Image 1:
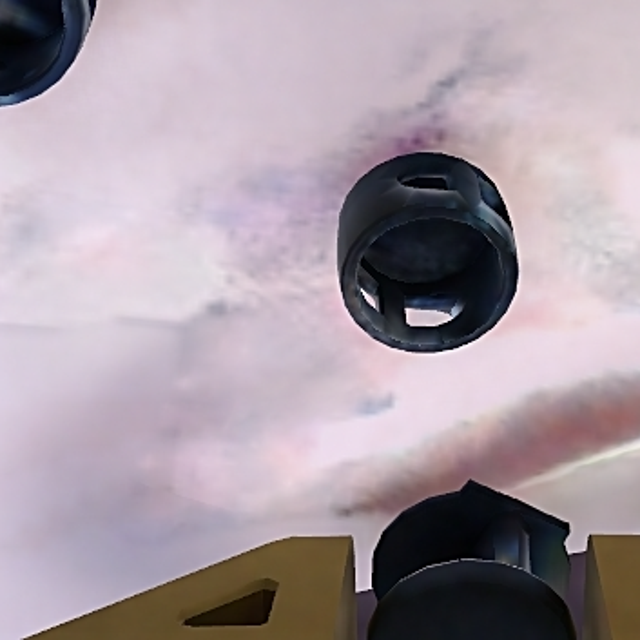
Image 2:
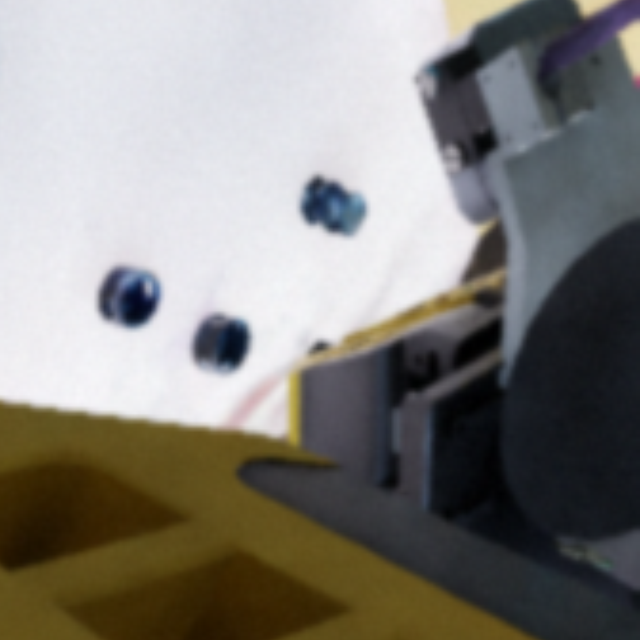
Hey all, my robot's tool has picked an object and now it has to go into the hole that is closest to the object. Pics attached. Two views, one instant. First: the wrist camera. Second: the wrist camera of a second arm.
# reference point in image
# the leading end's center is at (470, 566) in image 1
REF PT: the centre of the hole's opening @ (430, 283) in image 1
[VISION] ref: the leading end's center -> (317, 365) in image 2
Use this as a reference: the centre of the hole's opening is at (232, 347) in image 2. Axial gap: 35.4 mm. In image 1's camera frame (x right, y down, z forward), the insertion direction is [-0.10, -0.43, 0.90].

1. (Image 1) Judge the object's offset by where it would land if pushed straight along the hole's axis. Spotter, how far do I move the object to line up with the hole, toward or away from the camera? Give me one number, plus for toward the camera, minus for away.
-2 mm

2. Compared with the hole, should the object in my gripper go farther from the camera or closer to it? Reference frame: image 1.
It should go farther from the camera.

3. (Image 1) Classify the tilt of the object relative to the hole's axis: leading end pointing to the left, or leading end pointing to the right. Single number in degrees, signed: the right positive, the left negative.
5

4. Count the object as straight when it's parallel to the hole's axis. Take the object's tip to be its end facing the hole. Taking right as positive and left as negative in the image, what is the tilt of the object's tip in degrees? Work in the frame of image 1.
5°
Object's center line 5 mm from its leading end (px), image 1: (471, 624)
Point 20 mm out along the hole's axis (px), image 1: (450, 431)
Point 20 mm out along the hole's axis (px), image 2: (279, 360)
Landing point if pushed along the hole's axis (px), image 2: (232, 342)
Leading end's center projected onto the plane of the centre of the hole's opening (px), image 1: (430, 267)

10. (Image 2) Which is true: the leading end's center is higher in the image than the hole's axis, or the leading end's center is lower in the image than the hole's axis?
Higher

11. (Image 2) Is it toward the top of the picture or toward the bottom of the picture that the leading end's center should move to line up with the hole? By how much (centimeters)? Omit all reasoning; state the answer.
Down, 0.1 cm
